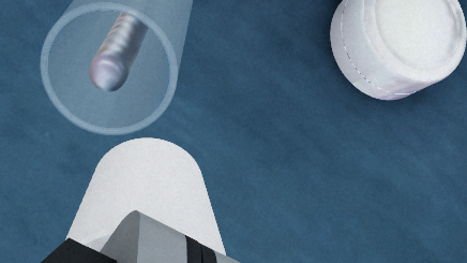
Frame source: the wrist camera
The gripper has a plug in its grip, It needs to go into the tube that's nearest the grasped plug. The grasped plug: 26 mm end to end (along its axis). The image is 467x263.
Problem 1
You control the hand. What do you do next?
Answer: Tilt the plug's rear end 4.5° to the left and 2.3° toward the viewer, pivoting on its leading end. Shift the plug 10.2 mm to the left and 7.4 mm toward the viewer. Then slide it straight in.
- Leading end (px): x=148, y=184
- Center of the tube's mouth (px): x=108, y=72
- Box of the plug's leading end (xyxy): [92, 134, 203, 230]
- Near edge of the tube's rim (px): x=124, y=14
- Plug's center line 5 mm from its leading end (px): x=147, y=204
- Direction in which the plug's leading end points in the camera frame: [0.00, -0.53, 0.85]
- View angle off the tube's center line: 21.0°
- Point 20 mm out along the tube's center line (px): x=86, y=124
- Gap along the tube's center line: 17.0 mm
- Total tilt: 5.1°
